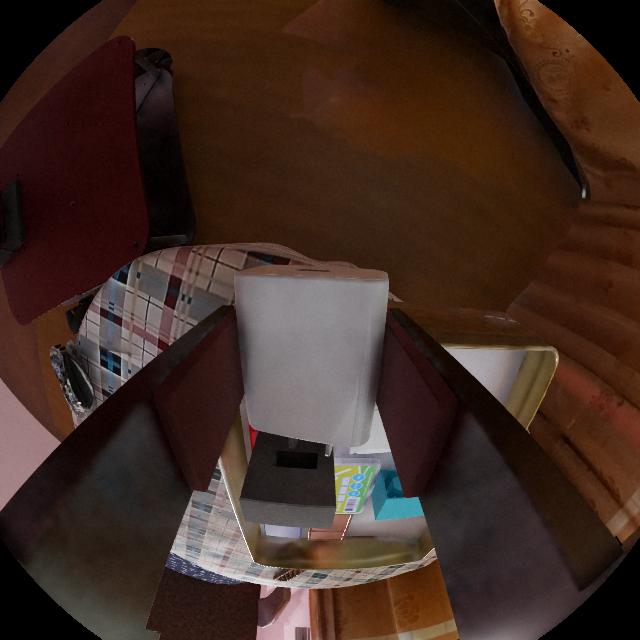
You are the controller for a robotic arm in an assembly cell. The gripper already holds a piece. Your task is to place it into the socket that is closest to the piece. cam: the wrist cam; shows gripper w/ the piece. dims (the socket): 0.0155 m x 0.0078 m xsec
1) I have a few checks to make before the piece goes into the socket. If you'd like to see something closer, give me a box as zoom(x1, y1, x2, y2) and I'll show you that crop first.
zoom(170, 280, 410, 520)
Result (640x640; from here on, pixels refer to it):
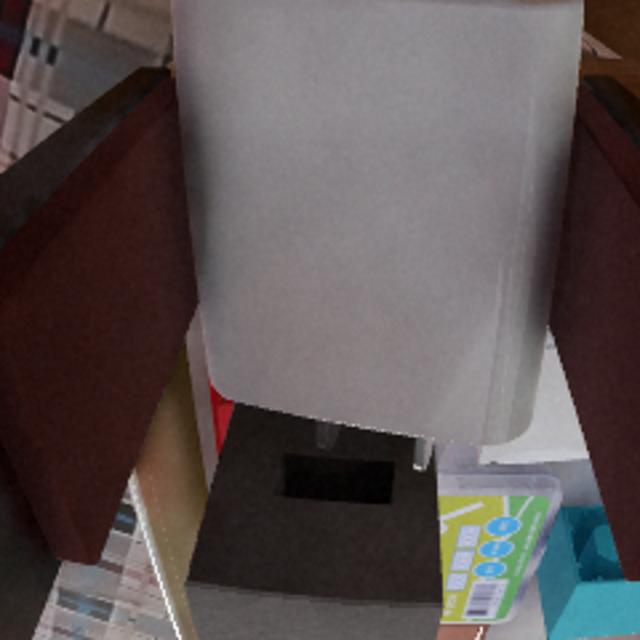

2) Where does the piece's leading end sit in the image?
(375, 454)

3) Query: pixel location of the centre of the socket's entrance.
(335, 479)

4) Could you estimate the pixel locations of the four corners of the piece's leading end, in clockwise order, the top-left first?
(331, 429), (433, 450), (423, 479), (317, 456)

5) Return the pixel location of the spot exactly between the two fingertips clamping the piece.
(372, 185)

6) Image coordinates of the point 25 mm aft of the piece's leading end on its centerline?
(376, 298)

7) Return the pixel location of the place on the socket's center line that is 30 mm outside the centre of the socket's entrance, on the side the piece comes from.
(342, 295)

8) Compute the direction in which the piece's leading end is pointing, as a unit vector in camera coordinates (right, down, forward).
[-0.02, 0.95, 0.31]

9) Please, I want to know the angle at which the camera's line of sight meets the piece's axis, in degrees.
44

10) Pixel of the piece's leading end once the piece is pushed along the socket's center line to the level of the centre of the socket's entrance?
(374, 469)

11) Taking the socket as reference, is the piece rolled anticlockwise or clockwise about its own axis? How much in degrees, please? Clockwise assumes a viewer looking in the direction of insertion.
15° clockwise

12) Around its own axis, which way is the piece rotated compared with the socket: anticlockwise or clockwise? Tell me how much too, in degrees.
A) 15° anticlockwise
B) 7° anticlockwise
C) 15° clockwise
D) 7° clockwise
C

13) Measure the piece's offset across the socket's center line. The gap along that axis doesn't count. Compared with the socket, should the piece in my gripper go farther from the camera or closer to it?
It should go closer to the camera.

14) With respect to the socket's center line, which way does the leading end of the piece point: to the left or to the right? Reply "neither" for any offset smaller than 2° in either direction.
Right

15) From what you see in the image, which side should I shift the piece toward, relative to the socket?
The left

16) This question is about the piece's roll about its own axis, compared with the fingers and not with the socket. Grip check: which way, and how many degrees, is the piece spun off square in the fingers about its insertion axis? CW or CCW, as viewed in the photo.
CW 15°

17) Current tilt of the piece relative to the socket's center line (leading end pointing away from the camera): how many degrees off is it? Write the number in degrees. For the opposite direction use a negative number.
-1
